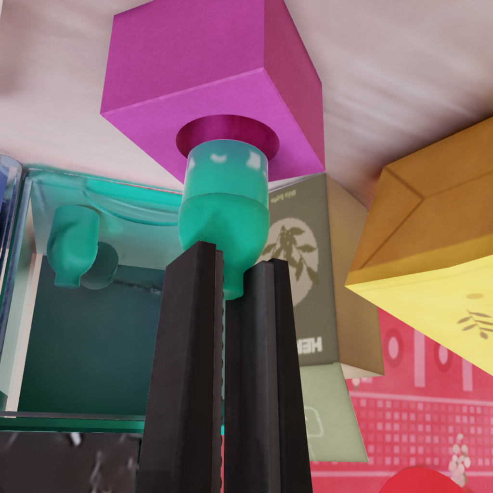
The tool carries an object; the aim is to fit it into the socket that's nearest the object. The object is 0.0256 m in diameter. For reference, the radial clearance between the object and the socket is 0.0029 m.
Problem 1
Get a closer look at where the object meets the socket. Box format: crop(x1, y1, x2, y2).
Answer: crop(110, 50, 350, 290)
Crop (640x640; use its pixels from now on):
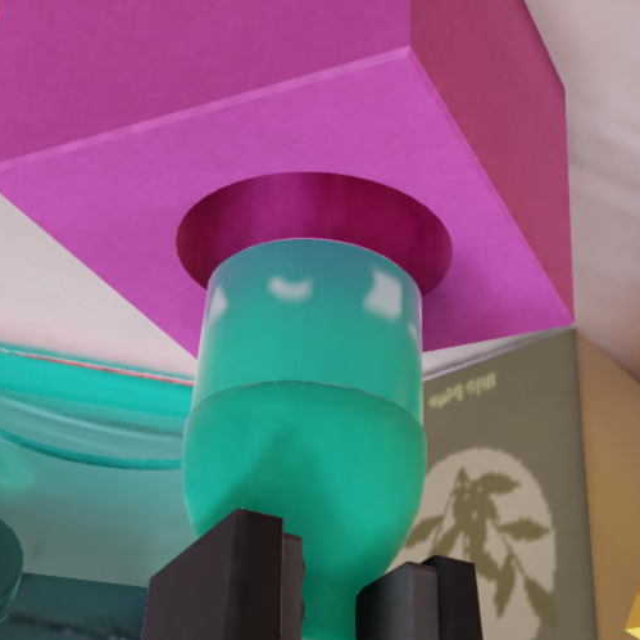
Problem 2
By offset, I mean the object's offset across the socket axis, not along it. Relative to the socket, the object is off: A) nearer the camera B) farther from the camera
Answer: A
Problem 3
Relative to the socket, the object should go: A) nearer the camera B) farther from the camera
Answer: B
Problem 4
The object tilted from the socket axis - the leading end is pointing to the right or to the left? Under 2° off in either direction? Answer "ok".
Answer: ok
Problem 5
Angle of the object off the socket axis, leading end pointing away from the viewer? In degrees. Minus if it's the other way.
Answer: 0
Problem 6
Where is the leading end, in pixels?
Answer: (315, 292)
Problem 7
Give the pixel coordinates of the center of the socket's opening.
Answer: (314, 254)
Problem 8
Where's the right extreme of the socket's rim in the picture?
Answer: (452, 260)
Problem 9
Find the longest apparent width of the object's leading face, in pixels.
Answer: 214 px
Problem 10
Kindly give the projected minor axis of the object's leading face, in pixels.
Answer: 109 px
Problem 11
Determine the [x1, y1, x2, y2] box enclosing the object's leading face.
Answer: [208, 233, 421, 343]
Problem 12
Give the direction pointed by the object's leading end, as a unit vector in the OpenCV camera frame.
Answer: [0.04, -0.94, 0.35]
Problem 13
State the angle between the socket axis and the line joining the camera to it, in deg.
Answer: 58°
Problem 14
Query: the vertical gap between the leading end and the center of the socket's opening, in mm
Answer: 7 mm
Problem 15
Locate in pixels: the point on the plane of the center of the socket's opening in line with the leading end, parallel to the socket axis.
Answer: (317, 240)
